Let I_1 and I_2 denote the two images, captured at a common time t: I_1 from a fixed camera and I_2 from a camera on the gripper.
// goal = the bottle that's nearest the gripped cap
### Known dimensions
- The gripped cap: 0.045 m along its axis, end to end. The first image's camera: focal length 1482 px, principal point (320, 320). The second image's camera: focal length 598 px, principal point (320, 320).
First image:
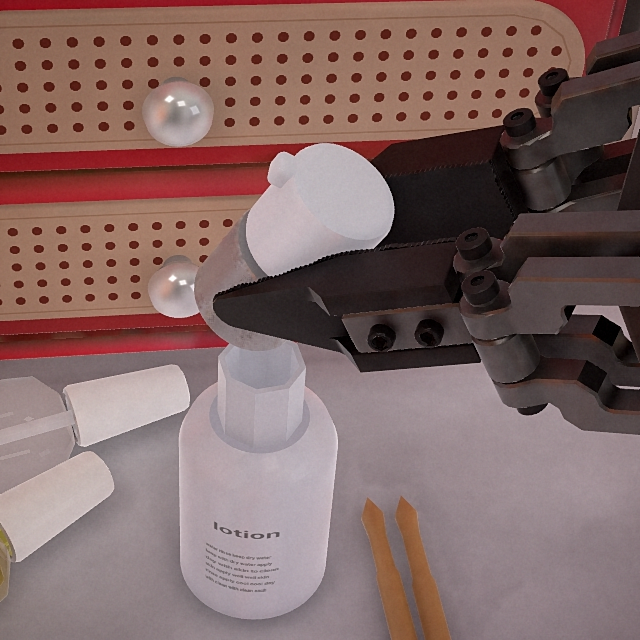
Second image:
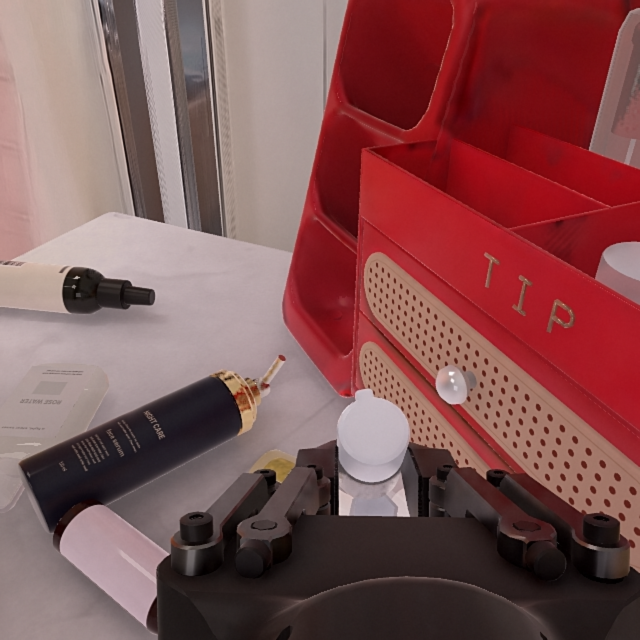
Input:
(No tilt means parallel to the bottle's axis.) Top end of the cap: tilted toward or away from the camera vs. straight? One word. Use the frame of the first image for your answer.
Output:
toward
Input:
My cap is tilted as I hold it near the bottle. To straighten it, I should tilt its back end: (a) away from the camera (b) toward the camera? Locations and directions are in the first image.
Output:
a
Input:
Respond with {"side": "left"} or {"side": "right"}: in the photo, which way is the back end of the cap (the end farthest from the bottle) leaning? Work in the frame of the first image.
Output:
{"side": "right"}
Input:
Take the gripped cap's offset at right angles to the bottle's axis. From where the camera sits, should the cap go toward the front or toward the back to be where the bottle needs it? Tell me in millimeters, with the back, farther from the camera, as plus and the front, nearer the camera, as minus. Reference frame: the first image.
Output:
+2.0 mm
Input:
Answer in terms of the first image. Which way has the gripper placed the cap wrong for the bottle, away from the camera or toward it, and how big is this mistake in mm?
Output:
Toward the camera, 2.0 mm.
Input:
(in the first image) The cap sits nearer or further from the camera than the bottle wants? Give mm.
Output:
Nearer, 2.0 mm.
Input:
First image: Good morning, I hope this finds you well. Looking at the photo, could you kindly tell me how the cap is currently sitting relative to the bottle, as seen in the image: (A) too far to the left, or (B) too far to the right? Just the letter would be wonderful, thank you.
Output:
A
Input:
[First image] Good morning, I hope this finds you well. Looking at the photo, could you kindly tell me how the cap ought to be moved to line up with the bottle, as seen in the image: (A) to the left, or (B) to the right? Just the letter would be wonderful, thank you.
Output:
B
